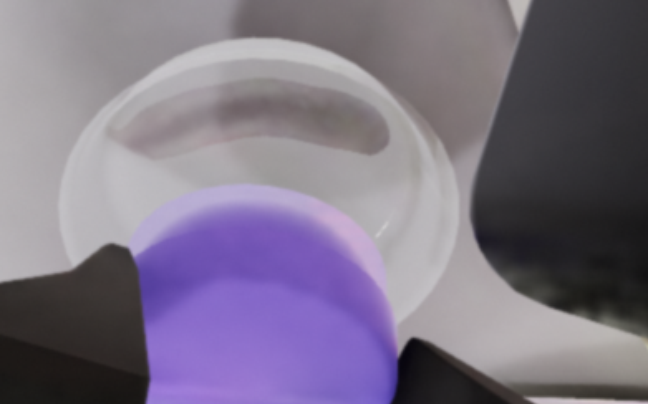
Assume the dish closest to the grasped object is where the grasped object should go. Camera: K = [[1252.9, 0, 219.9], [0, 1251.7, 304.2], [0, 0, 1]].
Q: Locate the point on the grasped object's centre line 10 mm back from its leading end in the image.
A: [248, 333]

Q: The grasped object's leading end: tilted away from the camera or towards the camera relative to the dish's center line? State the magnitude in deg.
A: 6 degrees towards

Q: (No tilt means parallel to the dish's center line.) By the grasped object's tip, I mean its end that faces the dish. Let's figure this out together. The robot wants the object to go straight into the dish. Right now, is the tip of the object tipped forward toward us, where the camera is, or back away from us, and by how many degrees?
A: Forward toward us, 6 degrees.

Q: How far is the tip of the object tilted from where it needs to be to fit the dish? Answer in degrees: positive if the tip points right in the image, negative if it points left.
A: +4°

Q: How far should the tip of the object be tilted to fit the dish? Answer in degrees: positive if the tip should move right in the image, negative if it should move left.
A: -4°

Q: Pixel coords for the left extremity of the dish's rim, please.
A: [69, 221]

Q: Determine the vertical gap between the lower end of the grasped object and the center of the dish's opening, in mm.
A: 13

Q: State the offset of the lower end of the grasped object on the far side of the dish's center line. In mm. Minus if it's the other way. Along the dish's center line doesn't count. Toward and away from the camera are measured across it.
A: 0

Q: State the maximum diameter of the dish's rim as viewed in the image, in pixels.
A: 375

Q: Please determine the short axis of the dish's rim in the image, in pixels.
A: 298

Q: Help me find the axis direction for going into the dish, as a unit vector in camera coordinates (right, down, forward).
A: [0.03, -0.66, 0.75]

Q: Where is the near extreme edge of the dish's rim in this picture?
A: [260, 57]

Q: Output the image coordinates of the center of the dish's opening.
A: [257, 224]

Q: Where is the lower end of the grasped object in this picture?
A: [254, 281]

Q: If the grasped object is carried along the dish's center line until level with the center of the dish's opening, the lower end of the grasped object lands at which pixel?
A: [255, 224]

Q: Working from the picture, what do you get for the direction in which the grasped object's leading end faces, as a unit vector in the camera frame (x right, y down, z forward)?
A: [0.10, -0.74, 0.67]
